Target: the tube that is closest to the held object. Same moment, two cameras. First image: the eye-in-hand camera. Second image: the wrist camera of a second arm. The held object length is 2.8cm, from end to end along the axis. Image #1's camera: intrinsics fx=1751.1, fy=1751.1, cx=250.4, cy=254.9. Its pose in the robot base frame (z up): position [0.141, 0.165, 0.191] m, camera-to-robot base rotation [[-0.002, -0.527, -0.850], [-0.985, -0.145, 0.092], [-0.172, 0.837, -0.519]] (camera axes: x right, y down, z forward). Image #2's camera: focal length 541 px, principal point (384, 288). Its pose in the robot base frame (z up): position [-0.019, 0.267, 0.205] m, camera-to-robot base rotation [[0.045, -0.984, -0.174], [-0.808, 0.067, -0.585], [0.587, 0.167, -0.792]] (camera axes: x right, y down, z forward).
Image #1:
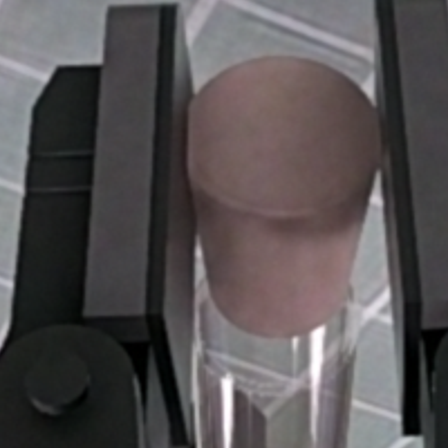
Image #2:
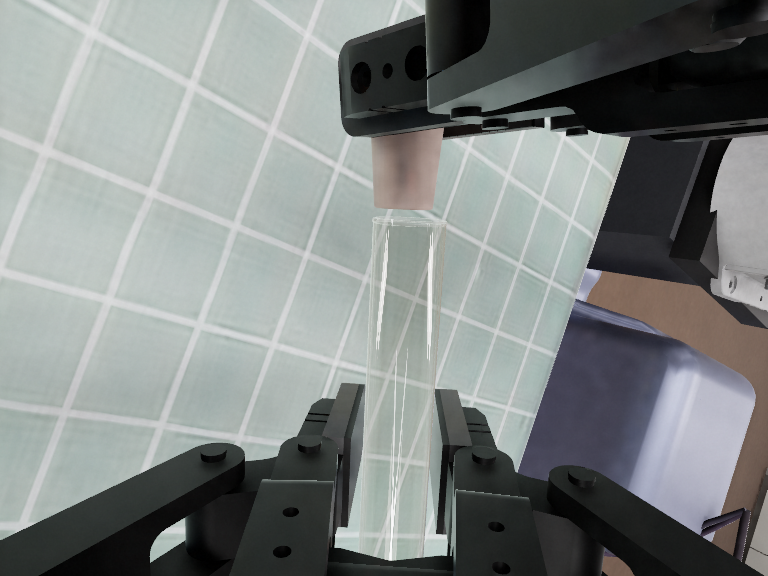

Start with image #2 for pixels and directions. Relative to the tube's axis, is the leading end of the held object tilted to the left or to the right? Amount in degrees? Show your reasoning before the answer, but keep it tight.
Leading end at (403, 209)
10 mm back along its center line: (405, 170)
If it were straight, that would be at (405, 170)
The difference has a component of 0.3 px to the left
At about 3.87 px/mm, that's 0.3 / 3.87 = 0.1 mm
Its tail end leans asin(0.1 / 10) = 1° that way, so its leading end points to the right
=> Right, 1 degree
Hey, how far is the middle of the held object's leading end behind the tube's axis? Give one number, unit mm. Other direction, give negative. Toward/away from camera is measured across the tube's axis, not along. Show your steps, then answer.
Image #2: leading end at (403, 209), tube at (409, 219)
Image #1: leading end at (277, 280), tube at (274, 314)
Let g be the gap along the axis, d the offset away from image #2's camera, and s the offset to the right in image #2
s ≈ -1.8 mm
In image #2 it looks 2.6 mm out along the axis: 1.0 g + 0.05 d = 2.6
In image #1 it looks 0.3 mm across the axis (right is positive): 0.73 d + 0.68 s = 0.3
Solving: g = 2.5 mm, d = 2.1 mm
=> 2.1
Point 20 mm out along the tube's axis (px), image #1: (276, 215)
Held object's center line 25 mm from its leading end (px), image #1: (281, 147)
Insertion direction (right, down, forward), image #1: [0.00, 0.52, 0.85]
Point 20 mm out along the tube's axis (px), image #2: (414, 139)
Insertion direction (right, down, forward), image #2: [-0.05, 0.98, 0.18]
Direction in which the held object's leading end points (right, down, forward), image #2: [-0.04, 0.99, 0.17]
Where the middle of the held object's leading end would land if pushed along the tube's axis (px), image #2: (402, 218)
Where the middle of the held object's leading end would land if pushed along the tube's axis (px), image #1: (277, 292)
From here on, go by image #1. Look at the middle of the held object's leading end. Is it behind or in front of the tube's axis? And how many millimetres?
Behind, 2.8 mm
